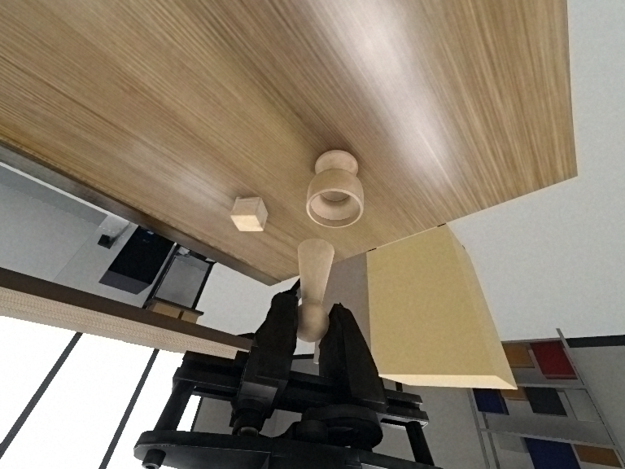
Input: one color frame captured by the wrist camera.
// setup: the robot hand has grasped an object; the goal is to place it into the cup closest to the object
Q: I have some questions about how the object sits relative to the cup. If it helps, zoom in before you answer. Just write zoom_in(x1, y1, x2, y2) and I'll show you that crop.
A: zoom_in(220, 150, 460, 390)
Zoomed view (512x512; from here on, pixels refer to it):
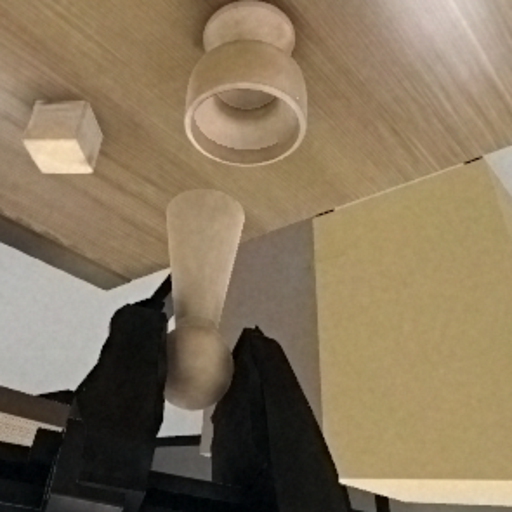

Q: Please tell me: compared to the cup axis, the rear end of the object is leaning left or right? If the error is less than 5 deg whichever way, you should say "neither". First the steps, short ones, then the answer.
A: Leading end at [205, 214]
50 mm back along its center line: [192, 367]
If it were straight, that would be at [187, 377]
The difference has a component of 5.0 px right
At about 3.95 px/mm, that's 5.0 / 3.95 = 1.3 mm
Its rear end leans asin(1.3 / 50) = 1° that way, so its leading end points left
=> neither

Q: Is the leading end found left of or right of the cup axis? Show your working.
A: Leading end at [205, 214], cup at [244, 129]
Gap along the axis ≈ 47.2 mm
Pushed straight in, it lands at [216, 109]
Its miss has a component of 29.4 px left
Scale that way ≈ 2.61 px/mm
Offset = 29.4 / 2.61 = 11.3 mm
=> Left

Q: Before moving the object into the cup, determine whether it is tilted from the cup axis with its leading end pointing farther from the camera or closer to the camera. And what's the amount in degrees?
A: Farther, 8 deg

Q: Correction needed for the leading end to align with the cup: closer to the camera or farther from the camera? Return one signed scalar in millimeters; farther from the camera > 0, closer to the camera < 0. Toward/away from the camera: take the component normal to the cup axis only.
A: 9.5

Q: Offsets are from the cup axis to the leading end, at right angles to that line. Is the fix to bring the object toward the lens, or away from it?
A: Away from the lens, 9.5 mm.

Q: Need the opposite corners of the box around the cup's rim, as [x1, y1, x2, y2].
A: [190, 88, 299, 162]

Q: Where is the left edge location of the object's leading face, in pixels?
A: [166, 212]

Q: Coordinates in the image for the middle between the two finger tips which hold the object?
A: [191, 343]

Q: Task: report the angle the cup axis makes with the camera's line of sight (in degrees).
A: 47 deg

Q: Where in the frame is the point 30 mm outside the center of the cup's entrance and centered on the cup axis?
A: [240, 191]

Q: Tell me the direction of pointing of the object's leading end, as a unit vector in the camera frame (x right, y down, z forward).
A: [0.07, -0.71, 0.70]

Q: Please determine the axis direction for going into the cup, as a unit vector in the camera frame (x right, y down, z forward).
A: [0.10, -0.80, 0.59]
